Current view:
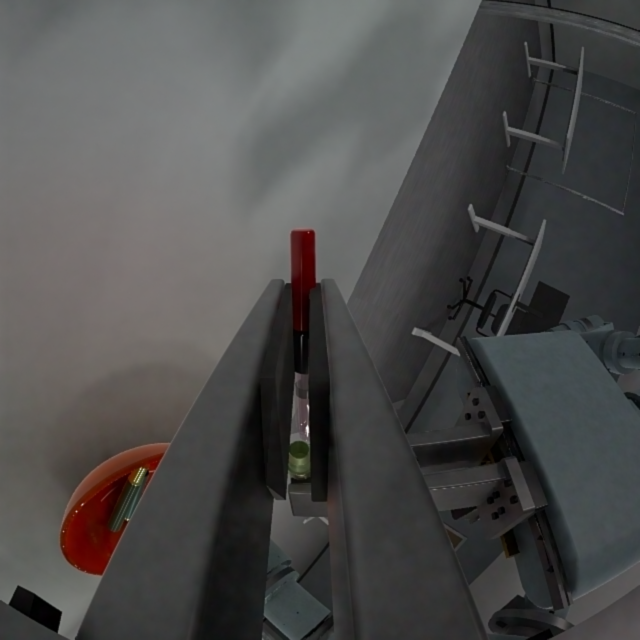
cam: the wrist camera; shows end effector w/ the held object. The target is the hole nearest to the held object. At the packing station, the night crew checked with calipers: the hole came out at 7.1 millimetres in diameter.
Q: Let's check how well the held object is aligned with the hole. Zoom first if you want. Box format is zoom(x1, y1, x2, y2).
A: zoom(240, 370, 370, 500)
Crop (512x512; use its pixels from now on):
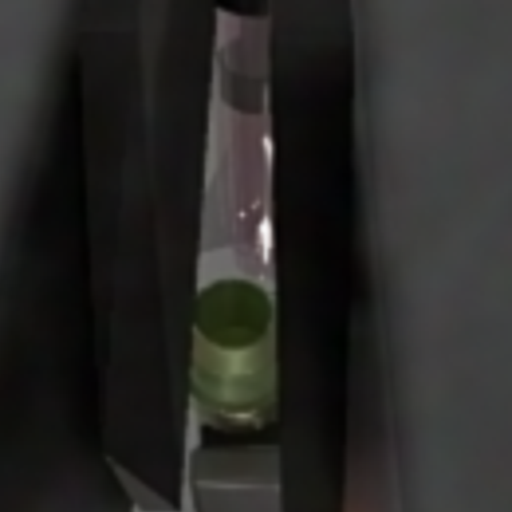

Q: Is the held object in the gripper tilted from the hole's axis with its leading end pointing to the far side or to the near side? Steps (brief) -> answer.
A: If it were straight, the held object would be seen about 33° from end-on
It's seen about 44° from end-on
Its rear end leans 44 - 33 = 11° to the far side, so its leading end points to the near side
Final answer: near side

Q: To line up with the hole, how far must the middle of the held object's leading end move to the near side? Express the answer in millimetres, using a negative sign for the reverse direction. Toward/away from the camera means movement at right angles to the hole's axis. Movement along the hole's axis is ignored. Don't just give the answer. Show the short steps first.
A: Leading end at (264, 257), hole at (232, 313)
Gap along the axis ≈ 3.3 mm
Pushed straight in, it lands at (264, 276)
Its miss has a component of 34.9 px to the far side
Scale that way ≈ 9.14 px/mm
Offset = 34.9 / 9.14 = 3.8 mm
Final answer: 3.8
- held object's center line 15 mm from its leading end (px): (260, 133)
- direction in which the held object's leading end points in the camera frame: [0.00, 0.90, 0.43]
